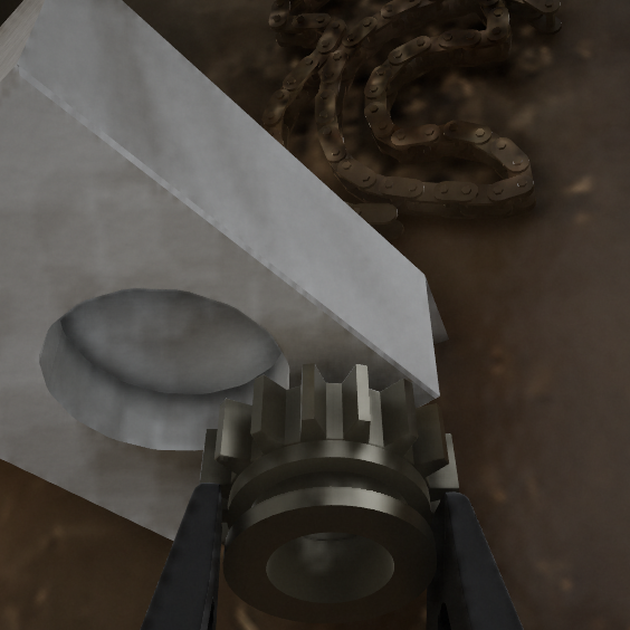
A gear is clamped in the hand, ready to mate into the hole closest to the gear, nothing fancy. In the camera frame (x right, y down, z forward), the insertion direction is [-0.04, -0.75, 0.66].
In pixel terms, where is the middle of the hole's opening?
[167, 378]
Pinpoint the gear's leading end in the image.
[328, 449]
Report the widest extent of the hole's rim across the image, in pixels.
250 px
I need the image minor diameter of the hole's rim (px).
159 px
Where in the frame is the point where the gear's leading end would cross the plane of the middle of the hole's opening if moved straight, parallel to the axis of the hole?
[328, 395]
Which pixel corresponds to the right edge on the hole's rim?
[290, 385]
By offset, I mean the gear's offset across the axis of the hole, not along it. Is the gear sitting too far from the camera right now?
Yes
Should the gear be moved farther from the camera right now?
No
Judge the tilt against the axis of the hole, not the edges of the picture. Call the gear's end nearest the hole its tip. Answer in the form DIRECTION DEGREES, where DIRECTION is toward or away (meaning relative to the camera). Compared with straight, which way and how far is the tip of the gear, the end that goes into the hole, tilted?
away 4
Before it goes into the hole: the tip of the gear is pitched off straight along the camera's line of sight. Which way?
Away from the lens
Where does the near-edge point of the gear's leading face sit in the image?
[344, 361]
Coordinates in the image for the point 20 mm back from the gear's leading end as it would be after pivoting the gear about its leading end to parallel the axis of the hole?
[330, 562]
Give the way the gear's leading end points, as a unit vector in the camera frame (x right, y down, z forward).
[-0.04, -0.70, 0.71]
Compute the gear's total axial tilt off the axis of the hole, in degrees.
4°
